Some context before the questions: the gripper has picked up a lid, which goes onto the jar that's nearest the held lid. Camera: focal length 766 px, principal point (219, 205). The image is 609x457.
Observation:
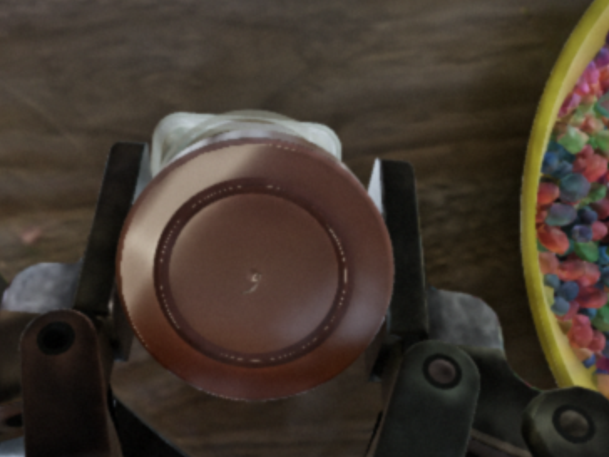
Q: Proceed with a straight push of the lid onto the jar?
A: Not yet. Swing the lid's back end 6° to the right and 15° toward the top of the picture, pivoting on its leading end. Move the lid 0.0079 m toward the top of the picture. Then slide it straight on.
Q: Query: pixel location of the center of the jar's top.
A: (250, 210)
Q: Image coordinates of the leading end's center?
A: (254, 253)
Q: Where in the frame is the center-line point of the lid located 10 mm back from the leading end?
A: (253, 271)
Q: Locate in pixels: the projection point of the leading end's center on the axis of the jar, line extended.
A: (256, 208)
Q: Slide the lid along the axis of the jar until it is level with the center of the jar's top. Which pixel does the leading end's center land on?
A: (248, 251)
